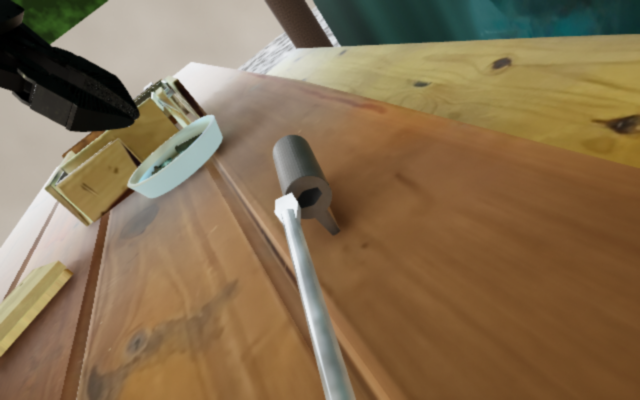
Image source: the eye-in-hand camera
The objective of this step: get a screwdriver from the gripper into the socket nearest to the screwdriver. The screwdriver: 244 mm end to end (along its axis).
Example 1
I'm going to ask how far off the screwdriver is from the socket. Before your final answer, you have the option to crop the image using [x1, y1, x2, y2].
[210, 150, 330, 270]
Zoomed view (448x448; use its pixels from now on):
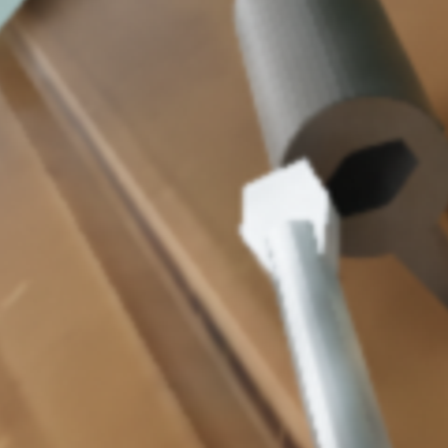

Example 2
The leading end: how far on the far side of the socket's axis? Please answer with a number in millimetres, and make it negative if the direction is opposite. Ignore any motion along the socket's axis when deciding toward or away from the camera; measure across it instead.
-4.5

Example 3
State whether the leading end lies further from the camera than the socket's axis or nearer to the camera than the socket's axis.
Nearer

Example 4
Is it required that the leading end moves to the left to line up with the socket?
No

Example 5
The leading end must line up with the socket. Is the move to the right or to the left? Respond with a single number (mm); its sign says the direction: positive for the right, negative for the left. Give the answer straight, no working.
+9.3

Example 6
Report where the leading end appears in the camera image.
(276, 176)

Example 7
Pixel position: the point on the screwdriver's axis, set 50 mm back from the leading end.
(349, 434)

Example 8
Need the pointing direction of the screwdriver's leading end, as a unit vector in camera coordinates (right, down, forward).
[-0.19, -0.42, 0.89]

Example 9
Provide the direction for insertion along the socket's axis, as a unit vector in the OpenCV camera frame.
[-0.18, -0.42, 0.89]

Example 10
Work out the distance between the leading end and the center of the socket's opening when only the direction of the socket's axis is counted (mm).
1.7 mm
